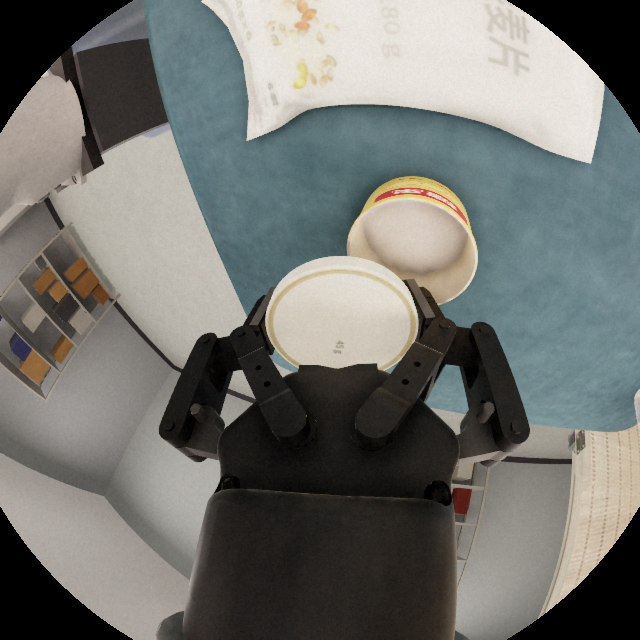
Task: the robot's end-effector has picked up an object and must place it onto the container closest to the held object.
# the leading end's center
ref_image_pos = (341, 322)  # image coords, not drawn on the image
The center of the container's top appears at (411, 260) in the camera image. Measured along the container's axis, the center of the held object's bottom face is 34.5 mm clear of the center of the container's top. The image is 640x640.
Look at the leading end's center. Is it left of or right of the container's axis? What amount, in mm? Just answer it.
25.9 mm left
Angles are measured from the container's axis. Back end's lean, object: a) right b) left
a
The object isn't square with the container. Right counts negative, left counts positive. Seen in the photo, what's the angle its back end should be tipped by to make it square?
14°
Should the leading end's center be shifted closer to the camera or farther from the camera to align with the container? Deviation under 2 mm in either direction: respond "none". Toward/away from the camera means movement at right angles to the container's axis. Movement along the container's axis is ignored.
Closer
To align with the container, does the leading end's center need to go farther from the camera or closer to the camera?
Closer
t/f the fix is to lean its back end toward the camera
false
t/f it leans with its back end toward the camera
true
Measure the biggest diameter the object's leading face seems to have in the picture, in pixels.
146
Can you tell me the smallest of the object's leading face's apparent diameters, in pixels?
112
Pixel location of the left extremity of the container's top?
(346, 242)
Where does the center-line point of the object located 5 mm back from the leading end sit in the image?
(341, 328)
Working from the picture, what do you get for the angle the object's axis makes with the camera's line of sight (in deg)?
42
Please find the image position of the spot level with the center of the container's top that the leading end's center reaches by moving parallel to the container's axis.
(358, 279)
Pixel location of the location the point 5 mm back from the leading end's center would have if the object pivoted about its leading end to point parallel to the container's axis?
(339, 329)
